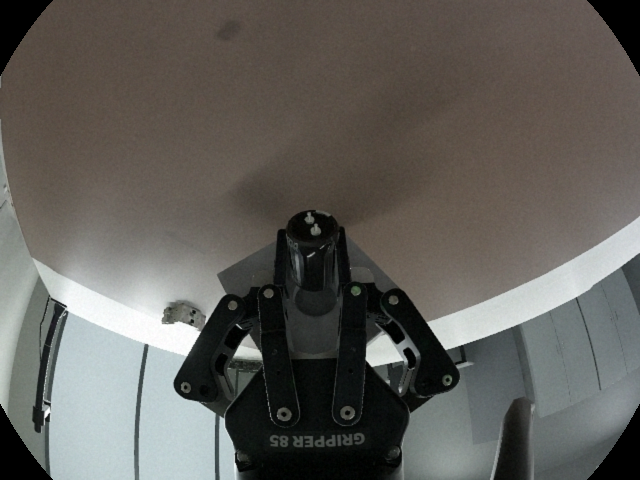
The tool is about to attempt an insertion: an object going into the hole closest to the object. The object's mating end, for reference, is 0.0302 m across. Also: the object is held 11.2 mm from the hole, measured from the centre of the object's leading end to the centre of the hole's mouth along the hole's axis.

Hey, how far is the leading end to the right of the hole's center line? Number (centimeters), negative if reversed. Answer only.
-0.01
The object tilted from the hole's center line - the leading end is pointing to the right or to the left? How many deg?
1 degree left
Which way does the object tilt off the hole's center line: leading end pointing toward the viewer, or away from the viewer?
Toward
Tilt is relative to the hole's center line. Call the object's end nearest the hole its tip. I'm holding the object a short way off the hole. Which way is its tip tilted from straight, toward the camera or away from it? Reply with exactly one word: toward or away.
toward
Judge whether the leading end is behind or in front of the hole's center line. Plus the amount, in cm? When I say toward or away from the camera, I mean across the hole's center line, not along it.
1.10 cm behind
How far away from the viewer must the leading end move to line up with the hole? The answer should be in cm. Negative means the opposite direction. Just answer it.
-1.10
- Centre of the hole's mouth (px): x=315, y=295
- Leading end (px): x=314, y=274
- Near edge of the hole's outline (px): x=316, y=316
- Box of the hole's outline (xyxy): [293, 276, 337, 316]
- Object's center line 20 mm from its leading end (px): x=313, y=254
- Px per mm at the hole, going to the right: 1.4
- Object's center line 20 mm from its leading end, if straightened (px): x=313, y=258
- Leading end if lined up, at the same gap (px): x=315, y=288
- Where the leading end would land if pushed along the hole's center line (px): x=314, y=281
